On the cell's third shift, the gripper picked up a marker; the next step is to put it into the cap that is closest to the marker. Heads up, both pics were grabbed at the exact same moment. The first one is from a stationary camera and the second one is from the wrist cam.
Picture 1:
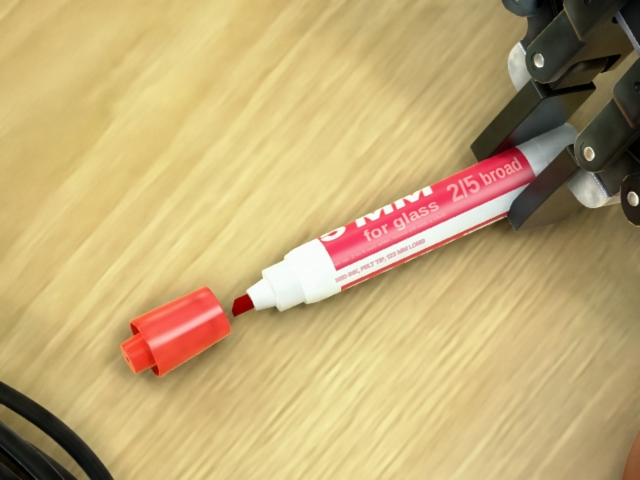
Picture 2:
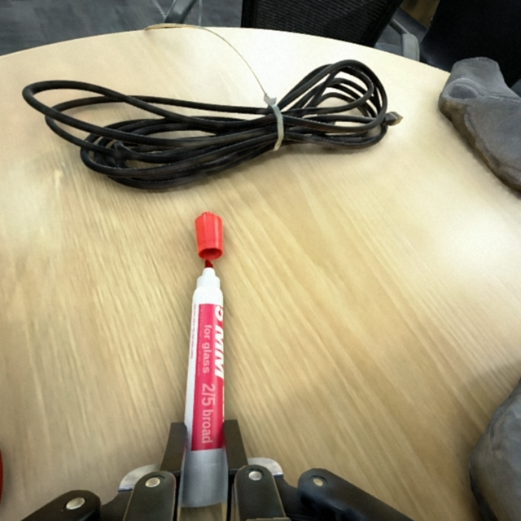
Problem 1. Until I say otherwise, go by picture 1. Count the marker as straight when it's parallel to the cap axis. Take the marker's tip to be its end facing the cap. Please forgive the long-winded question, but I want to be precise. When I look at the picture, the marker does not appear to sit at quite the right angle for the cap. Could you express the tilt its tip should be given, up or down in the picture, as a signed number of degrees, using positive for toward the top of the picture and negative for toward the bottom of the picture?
-4°
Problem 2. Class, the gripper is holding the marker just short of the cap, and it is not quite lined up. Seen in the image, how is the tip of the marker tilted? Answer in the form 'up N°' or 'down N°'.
up 4°
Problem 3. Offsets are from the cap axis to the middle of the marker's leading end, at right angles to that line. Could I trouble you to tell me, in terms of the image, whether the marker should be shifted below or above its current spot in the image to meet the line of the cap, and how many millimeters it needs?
Above, 2.3 mm
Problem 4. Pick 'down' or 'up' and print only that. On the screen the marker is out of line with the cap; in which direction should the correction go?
up
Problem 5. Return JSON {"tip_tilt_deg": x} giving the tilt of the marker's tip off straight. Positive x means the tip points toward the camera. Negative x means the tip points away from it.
{"tip_tilt_deg": -3}
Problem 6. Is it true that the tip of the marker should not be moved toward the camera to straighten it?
No
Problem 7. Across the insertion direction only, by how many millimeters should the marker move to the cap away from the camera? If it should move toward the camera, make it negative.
-1.8 mm
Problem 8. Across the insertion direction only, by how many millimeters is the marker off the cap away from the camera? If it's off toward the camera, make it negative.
+1.8 mm
